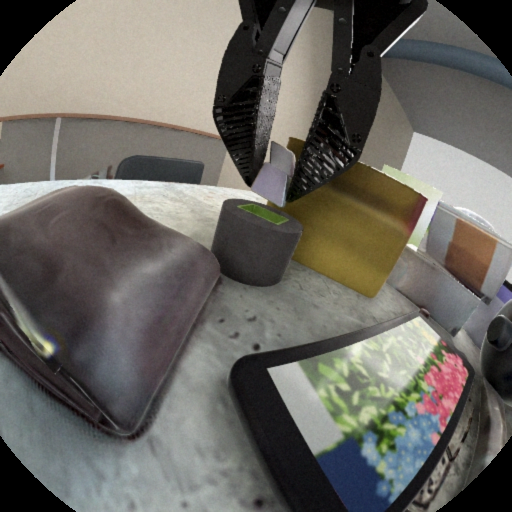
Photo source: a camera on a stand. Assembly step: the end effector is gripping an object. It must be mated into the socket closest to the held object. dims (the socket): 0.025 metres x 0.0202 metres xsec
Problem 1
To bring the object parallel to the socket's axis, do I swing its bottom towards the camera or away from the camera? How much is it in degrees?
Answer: away, 7°

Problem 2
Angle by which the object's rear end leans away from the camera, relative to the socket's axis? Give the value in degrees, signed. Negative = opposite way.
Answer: 7

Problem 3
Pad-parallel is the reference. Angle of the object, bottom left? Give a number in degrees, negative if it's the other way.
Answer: 8

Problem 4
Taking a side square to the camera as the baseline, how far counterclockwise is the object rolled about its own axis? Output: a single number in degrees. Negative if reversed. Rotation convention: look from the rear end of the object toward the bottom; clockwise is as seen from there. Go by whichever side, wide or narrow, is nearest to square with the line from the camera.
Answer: -11

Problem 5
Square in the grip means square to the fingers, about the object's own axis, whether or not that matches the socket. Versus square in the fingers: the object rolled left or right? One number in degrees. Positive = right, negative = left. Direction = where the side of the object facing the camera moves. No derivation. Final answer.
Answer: 0

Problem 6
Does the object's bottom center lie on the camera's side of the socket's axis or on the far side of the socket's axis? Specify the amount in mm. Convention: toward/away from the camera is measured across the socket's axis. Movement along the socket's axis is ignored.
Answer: Unclear from this view: probably between 2 mm to the camera's side and 10 mm to the far side. A closer look or another angle would help.

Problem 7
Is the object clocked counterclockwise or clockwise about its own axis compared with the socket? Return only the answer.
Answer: counterclockwise

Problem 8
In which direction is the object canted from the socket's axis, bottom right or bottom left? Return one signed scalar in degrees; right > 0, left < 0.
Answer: -10

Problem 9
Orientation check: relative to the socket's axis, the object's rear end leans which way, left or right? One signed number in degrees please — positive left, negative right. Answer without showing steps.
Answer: -10

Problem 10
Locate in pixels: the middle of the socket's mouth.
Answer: x=264, y=213

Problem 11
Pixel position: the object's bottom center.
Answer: x=267, y=199

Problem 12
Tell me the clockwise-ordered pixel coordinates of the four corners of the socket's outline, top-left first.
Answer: x=239, y=206, x=254, y=204, x=287, y=219, x=276, y=223

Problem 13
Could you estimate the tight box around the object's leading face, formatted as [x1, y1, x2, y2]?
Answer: [249, 189, 284, 208]

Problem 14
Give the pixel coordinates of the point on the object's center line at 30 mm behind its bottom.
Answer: x=291, y=158

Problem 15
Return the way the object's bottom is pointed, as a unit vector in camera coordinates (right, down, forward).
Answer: [-0.48, 0.82, 0.31]

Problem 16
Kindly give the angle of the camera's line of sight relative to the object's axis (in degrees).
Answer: 86°

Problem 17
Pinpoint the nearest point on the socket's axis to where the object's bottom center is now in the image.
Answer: x=268, y=200

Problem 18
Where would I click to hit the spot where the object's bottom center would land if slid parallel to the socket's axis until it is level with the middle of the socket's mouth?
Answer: x=263, y=211
